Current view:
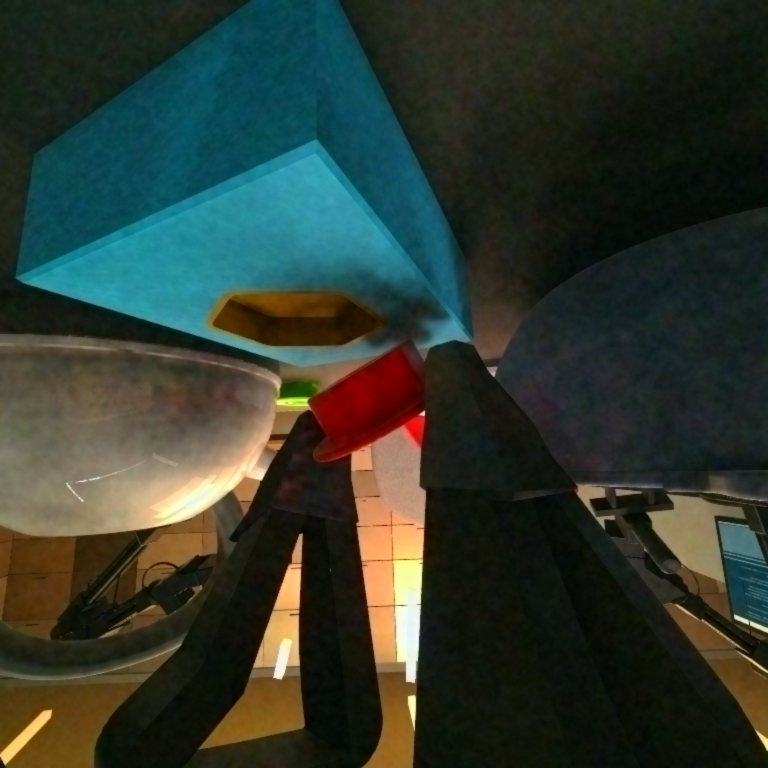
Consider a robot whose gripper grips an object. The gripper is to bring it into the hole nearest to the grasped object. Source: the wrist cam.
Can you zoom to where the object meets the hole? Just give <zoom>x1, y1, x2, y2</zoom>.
<zoom>90, 110, 490, 510</zoom>
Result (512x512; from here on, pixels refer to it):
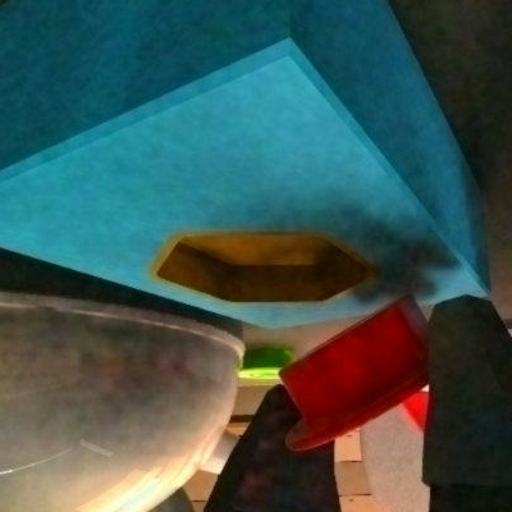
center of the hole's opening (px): (267, 275)
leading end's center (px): (344, 330)
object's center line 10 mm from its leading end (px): (374, 380)
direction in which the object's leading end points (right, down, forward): [-0.51, -0.86, -0.09]
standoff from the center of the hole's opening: 7.7 mm
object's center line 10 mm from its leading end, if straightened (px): (346, 388)
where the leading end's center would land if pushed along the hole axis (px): (343, 288)

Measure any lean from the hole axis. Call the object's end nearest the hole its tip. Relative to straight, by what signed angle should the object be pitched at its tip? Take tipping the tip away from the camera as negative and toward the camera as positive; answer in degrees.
-12°

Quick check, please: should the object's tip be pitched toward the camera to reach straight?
No

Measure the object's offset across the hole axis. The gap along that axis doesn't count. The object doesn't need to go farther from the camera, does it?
No, it doesn't.

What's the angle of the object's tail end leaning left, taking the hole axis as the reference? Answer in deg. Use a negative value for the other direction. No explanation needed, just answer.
-31

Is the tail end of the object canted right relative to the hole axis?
yes
